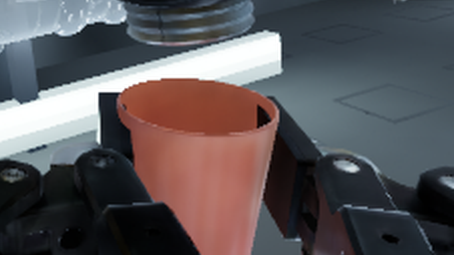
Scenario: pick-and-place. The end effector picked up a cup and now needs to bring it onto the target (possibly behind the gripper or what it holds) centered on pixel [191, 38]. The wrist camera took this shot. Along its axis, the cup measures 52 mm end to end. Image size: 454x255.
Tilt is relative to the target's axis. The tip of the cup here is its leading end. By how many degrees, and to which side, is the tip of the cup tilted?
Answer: 8° to the right

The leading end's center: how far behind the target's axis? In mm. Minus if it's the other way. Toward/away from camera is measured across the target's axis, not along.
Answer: 0.8
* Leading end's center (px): [196, 101]
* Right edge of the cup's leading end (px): [280, 106]
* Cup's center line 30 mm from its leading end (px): [190, 206]
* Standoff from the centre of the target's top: 16.9 mm
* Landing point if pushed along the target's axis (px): [189, 37]
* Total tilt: 8 deg
